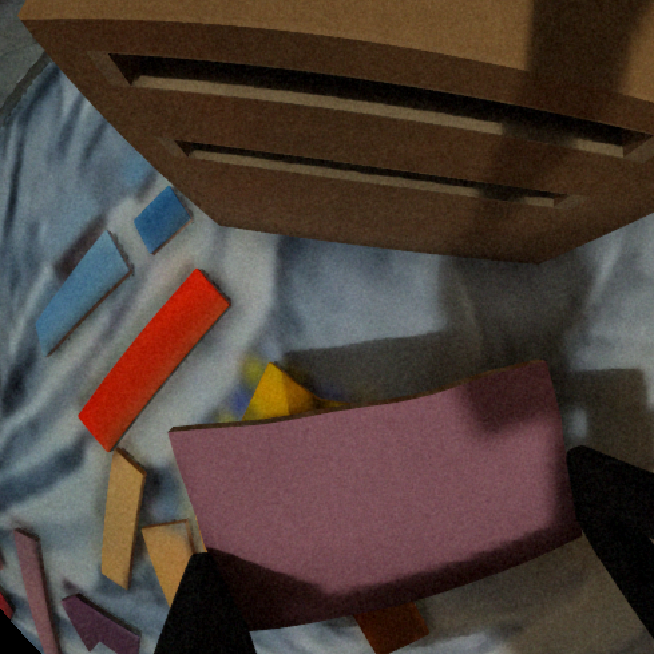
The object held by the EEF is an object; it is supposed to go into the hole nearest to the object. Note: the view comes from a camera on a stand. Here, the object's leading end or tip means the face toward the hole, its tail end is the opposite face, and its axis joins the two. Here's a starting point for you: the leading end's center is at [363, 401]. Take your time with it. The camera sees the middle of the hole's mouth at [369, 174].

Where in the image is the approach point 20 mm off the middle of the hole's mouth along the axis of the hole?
[355, 285]

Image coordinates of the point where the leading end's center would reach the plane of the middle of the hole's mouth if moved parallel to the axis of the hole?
[384, 177]

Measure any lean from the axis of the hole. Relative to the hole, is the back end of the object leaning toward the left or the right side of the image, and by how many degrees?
Toward the right side, 15 degrees

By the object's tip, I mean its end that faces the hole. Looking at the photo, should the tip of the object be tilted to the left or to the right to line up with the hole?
To the right.

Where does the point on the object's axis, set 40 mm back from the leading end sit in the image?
[418, 585]

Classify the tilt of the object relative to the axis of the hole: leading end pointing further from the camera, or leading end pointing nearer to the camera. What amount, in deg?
nearer, 6°

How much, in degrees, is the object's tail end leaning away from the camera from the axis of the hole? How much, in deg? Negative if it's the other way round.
6

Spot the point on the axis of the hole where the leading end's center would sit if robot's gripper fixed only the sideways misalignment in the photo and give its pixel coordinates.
[346, 400]

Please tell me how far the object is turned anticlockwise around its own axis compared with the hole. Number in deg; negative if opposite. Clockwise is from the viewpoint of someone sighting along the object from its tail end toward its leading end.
-7

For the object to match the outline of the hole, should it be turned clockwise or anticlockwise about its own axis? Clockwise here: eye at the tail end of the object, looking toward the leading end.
anticlockwise

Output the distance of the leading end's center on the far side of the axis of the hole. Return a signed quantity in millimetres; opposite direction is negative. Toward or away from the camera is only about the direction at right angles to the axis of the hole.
0

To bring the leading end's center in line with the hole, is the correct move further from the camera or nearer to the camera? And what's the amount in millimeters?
0 mm
